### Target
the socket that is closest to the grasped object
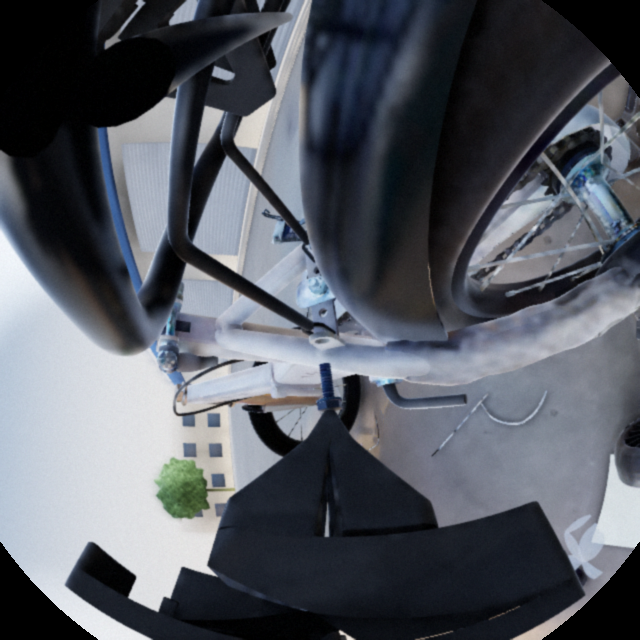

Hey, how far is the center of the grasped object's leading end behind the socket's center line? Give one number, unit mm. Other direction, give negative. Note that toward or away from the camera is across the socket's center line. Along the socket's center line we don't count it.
3

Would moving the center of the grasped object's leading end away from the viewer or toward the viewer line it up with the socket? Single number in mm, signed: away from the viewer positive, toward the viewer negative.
-3

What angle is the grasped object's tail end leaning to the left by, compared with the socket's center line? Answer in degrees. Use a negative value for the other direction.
-1

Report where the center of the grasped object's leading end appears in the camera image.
(324,365)

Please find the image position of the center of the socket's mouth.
(322,341)

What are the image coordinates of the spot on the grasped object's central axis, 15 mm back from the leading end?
(328,395)

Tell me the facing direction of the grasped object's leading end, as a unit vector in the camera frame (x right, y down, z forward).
[-0.11, -0.87, 0.48]

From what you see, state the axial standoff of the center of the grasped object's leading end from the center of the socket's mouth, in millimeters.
11

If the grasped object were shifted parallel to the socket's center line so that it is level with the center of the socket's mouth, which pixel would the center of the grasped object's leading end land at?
(322,343)

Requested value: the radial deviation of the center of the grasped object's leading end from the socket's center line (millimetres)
3
